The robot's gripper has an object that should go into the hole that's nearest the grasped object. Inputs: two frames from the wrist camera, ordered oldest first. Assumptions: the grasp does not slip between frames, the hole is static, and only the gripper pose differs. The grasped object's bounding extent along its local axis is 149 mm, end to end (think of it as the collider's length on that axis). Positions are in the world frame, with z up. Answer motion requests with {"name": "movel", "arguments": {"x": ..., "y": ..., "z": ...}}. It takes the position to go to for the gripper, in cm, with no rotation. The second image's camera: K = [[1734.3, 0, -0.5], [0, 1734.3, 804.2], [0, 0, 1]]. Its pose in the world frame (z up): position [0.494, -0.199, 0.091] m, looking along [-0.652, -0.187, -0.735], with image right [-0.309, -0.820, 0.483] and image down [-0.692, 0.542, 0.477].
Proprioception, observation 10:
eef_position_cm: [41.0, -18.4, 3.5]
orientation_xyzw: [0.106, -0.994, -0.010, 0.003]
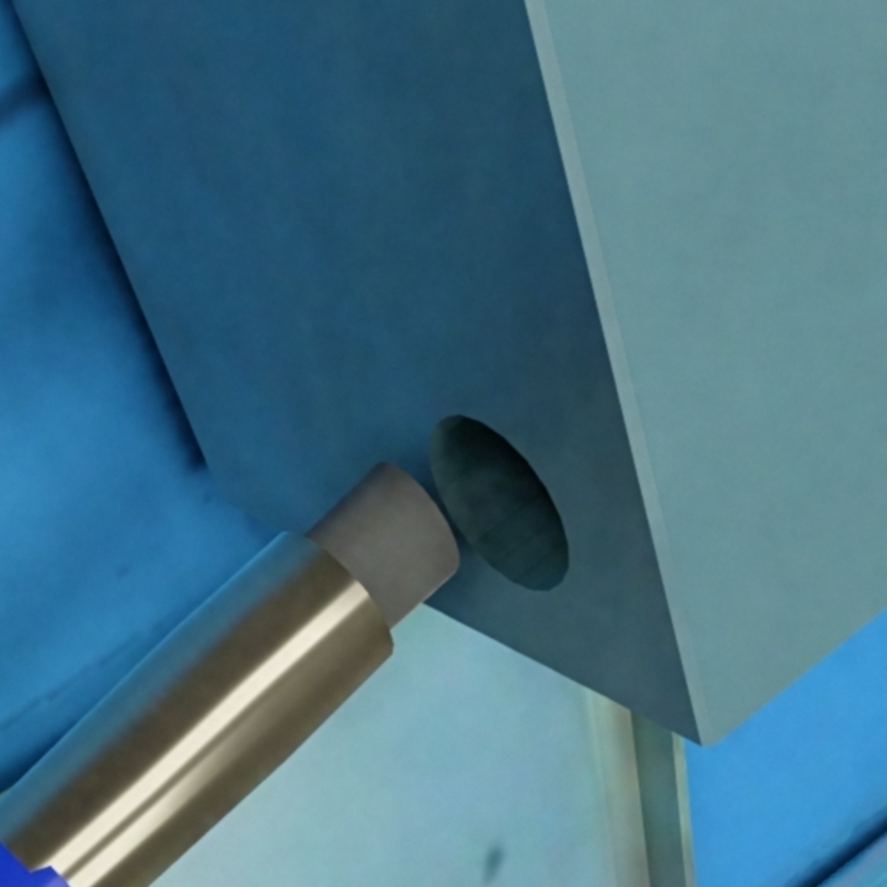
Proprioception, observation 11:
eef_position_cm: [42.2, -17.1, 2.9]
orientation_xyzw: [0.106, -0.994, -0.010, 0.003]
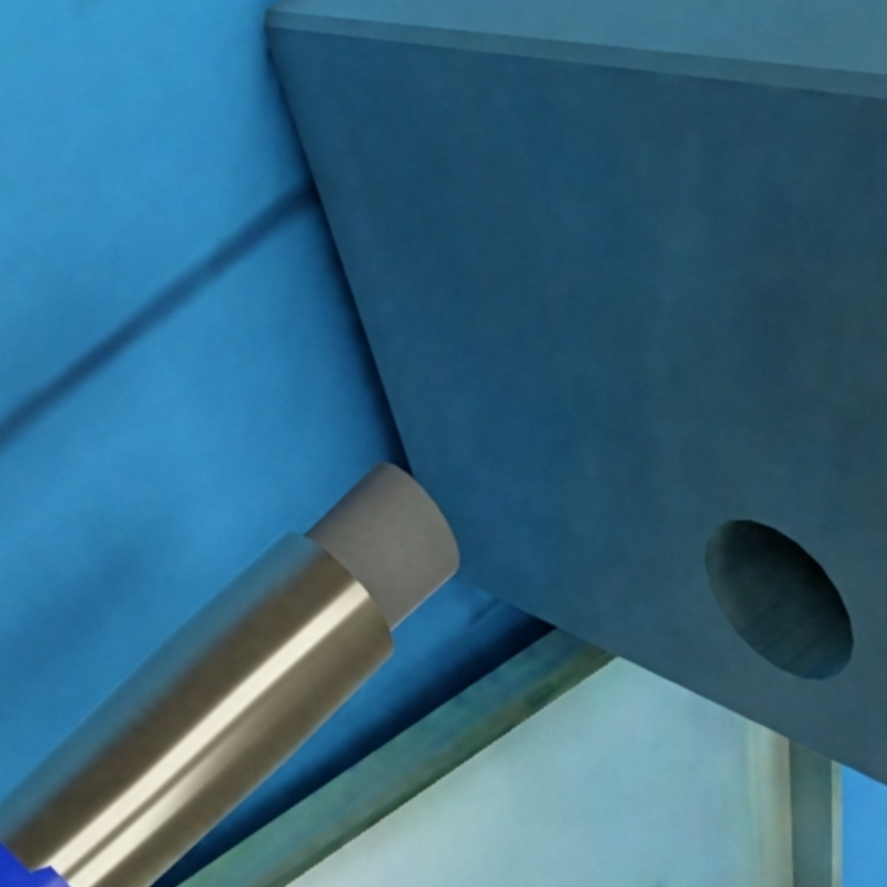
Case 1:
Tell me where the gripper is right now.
[42.2, -17.1, 2.9]
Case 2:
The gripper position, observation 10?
[41.0, -18.4, 3.5]
